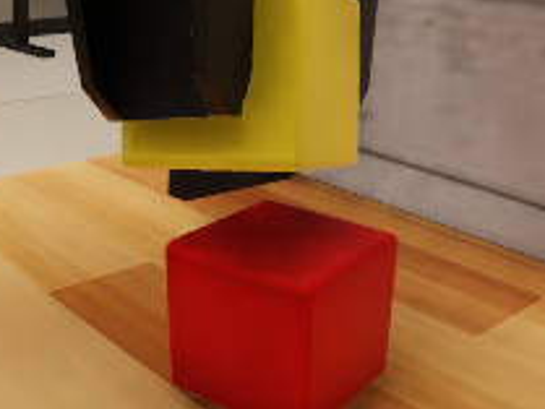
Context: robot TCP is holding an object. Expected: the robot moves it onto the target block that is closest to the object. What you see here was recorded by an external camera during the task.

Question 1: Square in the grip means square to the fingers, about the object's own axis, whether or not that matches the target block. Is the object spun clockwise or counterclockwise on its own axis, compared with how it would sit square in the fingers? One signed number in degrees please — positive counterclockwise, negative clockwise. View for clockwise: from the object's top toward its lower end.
6
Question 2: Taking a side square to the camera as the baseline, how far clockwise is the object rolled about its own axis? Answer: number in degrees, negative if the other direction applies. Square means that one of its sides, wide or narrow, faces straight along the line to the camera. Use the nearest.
25
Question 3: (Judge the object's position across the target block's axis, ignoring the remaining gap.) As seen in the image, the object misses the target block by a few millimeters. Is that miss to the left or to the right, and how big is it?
To the left, 6.9 mm
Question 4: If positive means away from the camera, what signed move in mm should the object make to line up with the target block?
+2.0 mm
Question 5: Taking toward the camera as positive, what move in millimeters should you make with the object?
-2.0 mm
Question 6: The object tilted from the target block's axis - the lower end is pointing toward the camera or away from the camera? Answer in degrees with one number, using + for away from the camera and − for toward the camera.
-15
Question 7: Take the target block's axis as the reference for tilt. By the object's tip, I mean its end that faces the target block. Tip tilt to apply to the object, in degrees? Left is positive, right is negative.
+2°
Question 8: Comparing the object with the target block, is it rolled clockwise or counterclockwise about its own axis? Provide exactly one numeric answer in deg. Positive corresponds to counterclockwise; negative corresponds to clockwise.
13
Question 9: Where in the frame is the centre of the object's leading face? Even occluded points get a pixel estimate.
(245, 166)
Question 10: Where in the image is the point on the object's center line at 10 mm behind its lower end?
(246, 105)
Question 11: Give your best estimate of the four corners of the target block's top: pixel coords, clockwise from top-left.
(161, 239), (266, 195), (402, 232), (309, 289)
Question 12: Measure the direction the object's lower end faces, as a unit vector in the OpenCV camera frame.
[-0.01, 0.99, 0.11]
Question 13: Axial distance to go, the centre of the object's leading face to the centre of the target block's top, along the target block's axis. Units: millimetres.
12.6 mm
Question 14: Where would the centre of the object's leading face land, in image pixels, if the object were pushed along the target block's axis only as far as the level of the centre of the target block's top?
(244, 239)
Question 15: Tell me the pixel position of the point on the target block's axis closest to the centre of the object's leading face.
(288, 164)
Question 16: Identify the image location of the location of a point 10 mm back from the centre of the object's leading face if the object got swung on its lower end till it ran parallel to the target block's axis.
(247, 106)
